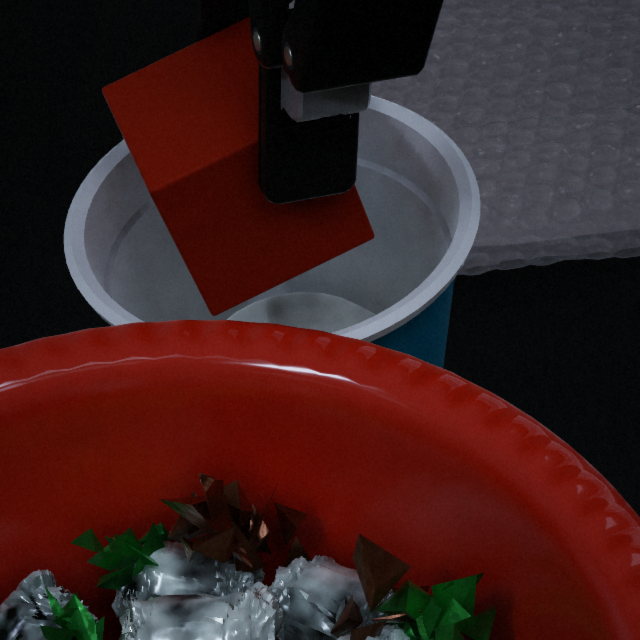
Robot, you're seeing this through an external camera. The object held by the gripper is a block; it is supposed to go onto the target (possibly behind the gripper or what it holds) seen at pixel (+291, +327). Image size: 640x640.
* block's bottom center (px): (266, 225)
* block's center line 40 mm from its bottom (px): (213, 108)
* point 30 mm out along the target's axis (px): (279, 241)
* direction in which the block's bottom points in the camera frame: [0.29, 0.65, 0.71]
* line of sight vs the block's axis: 48 deg
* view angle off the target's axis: 46 deg
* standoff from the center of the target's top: 31 mm
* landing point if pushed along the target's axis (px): (279, 316)
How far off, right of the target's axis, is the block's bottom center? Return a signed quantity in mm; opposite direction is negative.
-3
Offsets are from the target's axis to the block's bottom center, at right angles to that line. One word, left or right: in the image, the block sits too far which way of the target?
left
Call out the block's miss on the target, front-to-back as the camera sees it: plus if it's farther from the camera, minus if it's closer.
+5 mm
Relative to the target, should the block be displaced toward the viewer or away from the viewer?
Toward the viewer
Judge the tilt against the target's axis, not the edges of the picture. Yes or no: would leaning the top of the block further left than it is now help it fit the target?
no
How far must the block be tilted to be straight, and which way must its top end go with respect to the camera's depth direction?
2 degrees, top end away from the camera
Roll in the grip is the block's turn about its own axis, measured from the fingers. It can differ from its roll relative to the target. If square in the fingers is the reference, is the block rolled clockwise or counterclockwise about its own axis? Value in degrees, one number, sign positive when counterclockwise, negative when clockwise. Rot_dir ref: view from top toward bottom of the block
-1
